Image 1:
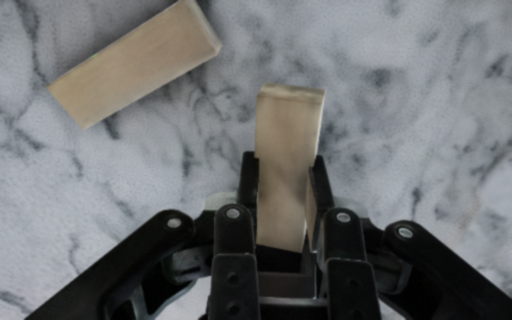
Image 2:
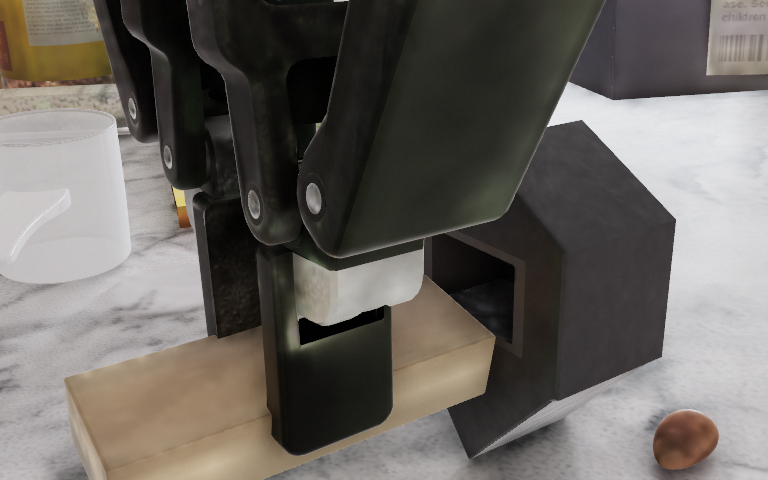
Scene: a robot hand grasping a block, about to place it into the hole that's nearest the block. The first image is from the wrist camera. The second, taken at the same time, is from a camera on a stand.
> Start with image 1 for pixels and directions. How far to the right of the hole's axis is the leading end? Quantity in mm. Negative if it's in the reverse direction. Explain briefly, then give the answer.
Leading end at [278, 237], hole at [275, 258]
Gap along the axis ≈ 2.9 mm
Pushed straight in, it lands at [278, 242]
Its miss has a component of 1.2 px right
Scale that way ≈ 2.11 px/mm
Offset = 1.2 / 2.11 = 0.6 mm
Answer: 0.6
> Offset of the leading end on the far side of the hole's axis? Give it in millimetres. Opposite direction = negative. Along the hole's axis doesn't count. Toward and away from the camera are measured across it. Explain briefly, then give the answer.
Image 1: leading end at [278, 237], hole at [275, 258]
Image 2: leading end at [454, 332], hole at [470, 283]
Let g be the gap along the axis, d the offset away from image 1's camera, and s the offset to the right in image 1
s ≈ 0.6 mm
In image 1 it looks 9.8 mm out along the axis: 0.69 g + 0.72 d = 9.8
In image 2 it looks 8.6 mm across the axis (down is positive): 0.83 d - 0.55 s = 8.6
Solving: g = 3.0 mm, d = 10.8 mm
Answer: 10.8
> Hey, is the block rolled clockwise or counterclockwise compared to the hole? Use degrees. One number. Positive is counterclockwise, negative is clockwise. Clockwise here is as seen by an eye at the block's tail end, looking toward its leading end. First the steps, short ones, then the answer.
Across its leading end, its midline runs from [254, 232] to [303, 242]
Matched to the hole, that would run from [253, 236] to [303, 239]
So it's rolled about 12° clockwise
Answer: -12
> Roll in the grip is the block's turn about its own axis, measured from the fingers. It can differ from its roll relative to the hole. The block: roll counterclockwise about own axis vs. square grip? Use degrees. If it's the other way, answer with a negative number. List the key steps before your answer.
Across its leading end, its midline runs from [254, 232] to [303, 242]
Square in the fingers, that would run from [253, 236] to [303, 238]
So it's rolled about 13° clockwise
Answer: -13
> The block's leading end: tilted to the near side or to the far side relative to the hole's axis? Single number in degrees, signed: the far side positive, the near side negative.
0
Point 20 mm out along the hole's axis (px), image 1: [278, 225]
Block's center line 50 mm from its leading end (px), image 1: [286, 148]
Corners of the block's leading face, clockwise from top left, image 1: [258, 223], [305, 232], [301, 253], [250, 243]
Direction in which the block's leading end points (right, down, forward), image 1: [-0.03, 0.84, 0.54]
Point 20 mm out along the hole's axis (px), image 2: [388, 309]
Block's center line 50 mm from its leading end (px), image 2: [230, 407]
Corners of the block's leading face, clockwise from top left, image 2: [425, 273], [497, 336], [485, 393], [418, 328]
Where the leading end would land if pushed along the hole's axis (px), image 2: [465, 328]
